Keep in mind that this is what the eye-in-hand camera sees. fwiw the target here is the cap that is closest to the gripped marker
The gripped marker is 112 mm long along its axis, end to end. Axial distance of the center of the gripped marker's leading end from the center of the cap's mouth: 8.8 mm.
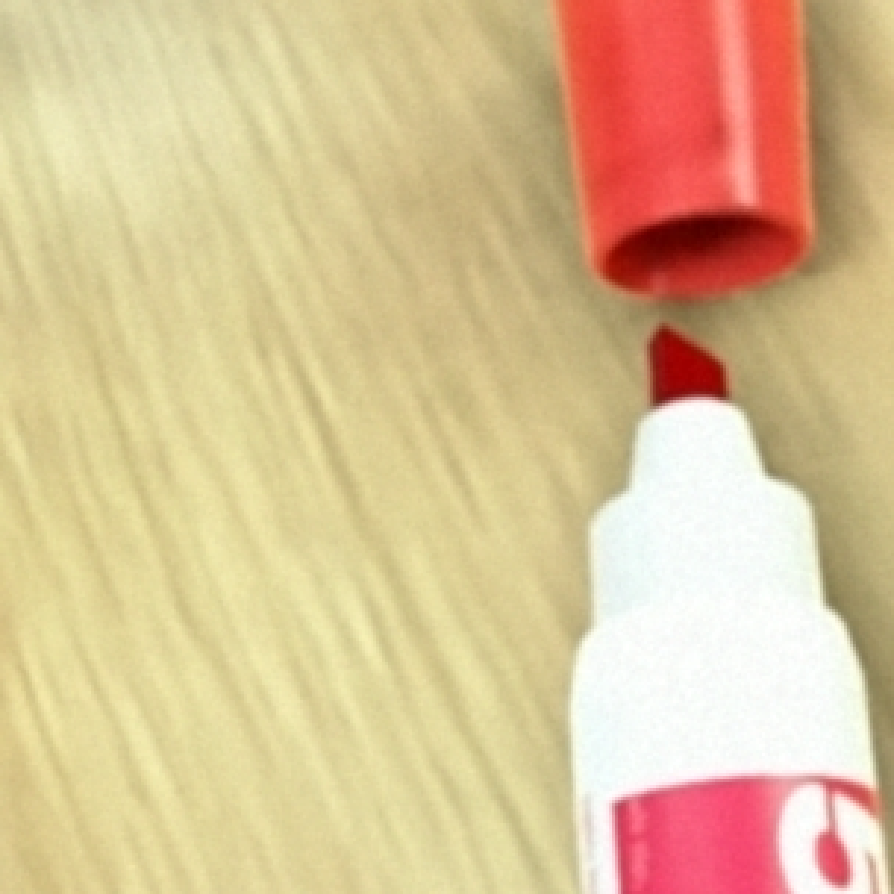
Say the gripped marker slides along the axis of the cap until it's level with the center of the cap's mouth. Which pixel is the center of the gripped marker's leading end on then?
(661, 211)

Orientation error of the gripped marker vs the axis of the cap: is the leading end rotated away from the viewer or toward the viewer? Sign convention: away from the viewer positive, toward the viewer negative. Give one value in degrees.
10

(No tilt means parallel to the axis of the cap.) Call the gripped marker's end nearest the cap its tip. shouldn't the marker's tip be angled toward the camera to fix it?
yes

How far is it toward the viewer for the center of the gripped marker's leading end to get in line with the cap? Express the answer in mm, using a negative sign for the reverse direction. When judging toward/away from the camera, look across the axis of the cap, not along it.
-7.7

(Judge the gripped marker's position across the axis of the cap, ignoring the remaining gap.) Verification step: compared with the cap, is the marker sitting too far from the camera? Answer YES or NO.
NO

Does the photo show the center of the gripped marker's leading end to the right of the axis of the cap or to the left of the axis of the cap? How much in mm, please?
left, 2.3 mm

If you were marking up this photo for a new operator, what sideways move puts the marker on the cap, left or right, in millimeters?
Right, 2.3 mm

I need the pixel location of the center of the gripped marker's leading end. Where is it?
(672, 335)

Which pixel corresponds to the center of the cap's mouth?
(700, 256)
